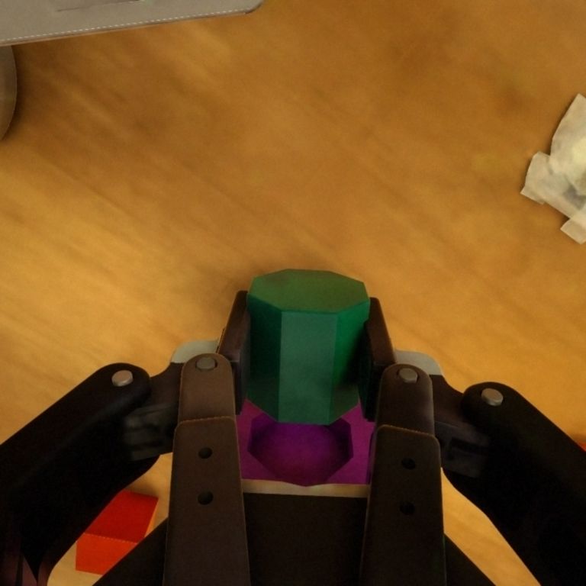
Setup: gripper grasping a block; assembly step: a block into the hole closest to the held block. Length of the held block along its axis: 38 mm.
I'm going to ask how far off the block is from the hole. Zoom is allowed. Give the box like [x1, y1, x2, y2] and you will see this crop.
[100, 270, 410, 580]
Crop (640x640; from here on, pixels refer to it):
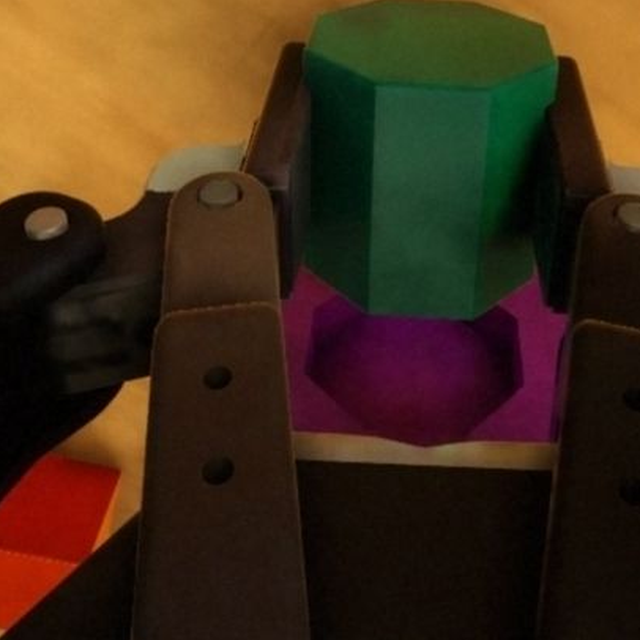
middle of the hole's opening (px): [416, 344]
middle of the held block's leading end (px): [420, 247]
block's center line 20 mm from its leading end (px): [426, 141]
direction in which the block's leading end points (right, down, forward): [-0.04, 0.93, 0.36]
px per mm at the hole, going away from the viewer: 4.1
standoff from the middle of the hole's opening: 21 mm
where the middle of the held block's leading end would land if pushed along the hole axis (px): [413, 342]

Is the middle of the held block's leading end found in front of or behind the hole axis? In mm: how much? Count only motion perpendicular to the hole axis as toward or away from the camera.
0 mm

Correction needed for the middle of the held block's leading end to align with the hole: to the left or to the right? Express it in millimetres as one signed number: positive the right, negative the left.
0

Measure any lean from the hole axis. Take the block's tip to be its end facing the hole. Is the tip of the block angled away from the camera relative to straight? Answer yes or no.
no

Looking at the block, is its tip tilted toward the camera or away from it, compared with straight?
toward
